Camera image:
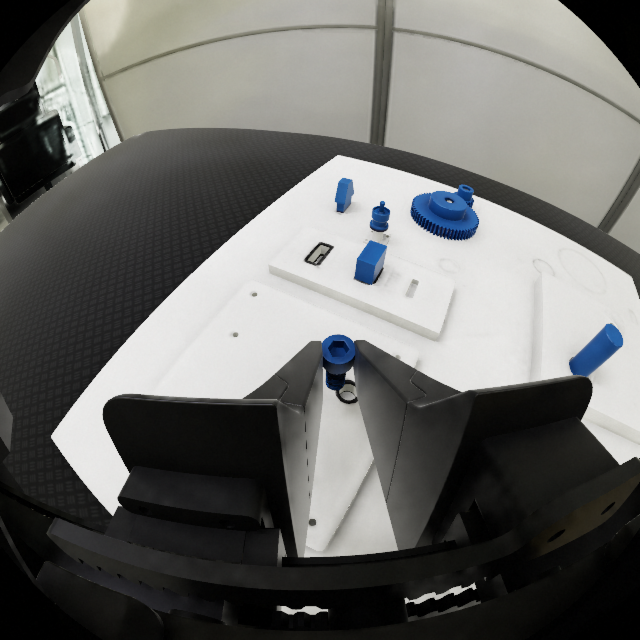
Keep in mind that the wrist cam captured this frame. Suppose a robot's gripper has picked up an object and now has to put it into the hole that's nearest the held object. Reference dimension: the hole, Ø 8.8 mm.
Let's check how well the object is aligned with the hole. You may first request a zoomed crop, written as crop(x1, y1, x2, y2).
crop(280, 310, 380, 410)
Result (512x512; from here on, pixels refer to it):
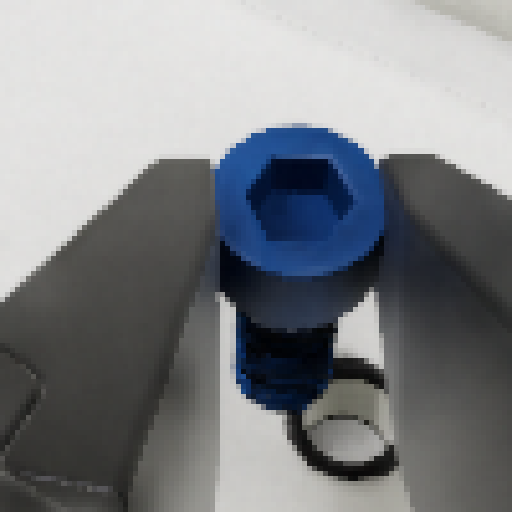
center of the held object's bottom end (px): (281, 372)
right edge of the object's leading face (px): (329, 379)
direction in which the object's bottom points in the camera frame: [0.00, 0.60, 0.80]
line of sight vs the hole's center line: 25 degrees
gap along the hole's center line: 15.0 mm
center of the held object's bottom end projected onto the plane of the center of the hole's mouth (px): (273, 442)
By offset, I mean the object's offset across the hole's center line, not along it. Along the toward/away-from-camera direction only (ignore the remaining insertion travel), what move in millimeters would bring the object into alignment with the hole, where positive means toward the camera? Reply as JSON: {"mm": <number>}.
{"mm": -3.6}
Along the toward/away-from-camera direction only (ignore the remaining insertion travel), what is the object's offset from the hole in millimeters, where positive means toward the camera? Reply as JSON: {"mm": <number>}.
{"mm": 3.6}
